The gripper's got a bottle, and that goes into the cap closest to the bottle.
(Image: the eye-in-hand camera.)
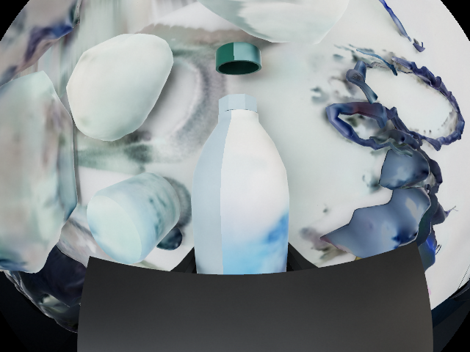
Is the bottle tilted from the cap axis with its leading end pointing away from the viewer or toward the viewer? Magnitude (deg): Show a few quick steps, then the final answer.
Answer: If it were straight, the bottle would be seen about 80° from end-on
It's seen about 68° from end-on
Its rear end leans 80 - 68 = 12° toward the viewer, so its leading end points away from the viewer
Final answer: away, 12 degrees
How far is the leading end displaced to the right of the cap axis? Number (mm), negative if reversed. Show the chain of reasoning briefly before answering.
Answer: Leading end at (237, 101), cap at (238, 68)
Gap along the axis ≈ 25.3 mm
Pushed straight in, it lands at (236, 69)
Its miss has a component of 2.4 px to the left
Scale that way ≈ 1.34 px/mm
Offset = 2.4 / 1.34 = 1.8 mm
Final answer: -1.8
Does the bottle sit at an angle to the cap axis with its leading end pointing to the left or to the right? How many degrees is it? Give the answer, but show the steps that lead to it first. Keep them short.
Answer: Leading end at (237, 101)
50 mm back along its center line: (239, 168)
If it were straight, that would be at (240, 167)
The difference has a component of 0.8 px to the left
At about 1.37 px/mm, that's 0.8 / 1.37 = 0.6 mm
Its rear end leans asin(0.6 / 50) = 1° that way, so its leading end points to the right
Final answer: right, 1 degree
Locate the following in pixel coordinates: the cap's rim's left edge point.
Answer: (218, 69)
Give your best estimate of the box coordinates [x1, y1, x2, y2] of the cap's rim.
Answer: [218, 61, 258, 74]
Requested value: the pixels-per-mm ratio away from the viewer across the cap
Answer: 0.4
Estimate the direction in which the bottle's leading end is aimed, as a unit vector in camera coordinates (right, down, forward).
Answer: [-0.02, -1.00, -0.02]
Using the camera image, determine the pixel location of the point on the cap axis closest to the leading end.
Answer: (240, 100)
